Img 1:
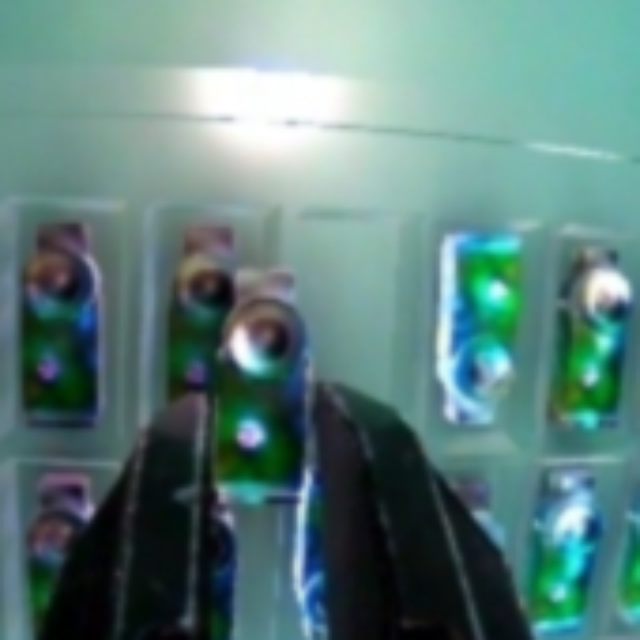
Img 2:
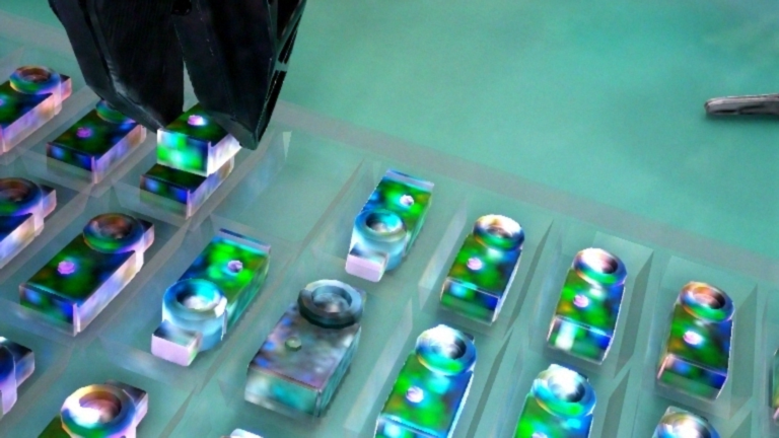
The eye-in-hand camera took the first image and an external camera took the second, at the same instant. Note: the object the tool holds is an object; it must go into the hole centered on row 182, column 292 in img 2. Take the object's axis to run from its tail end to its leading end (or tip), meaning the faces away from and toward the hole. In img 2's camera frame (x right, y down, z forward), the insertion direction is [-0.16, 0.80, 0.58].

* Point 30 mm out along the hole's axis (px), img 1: [415, 364]
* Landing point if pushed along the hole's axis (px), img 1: [254, 371]
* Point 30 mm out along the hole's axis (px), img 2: [307, 65]
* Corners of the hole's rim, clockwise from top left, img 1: [296, 204], [424, 212], [408, 455], [283, 456]
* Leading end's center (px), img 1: [260, 381]
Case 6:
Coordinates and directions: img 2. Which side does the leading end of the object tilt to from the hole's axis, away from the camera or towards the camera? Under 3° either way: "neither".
Towards
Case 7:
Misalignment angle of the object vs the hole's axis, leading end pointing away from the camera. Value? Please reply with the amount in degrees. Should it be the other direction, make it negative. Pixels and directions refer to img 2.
-5
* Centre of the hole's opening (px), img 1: [355, 335]
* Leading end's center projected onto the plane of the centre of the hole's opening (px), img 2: [214, 173]
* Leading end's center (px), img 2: [217, 140]
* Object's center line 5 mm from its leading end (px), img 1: [262, 385]
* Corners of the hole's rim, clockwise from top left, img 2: [285, 129], [366, 155], [300, 244], [208, 212]
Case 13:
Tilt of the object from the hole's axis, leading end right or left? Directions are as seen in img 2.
Right
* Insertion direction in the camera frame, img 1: [-0.06, -0.09, 0.99]
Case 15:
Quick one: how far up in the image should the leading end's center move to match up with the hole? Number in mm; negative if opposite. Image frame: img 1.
6
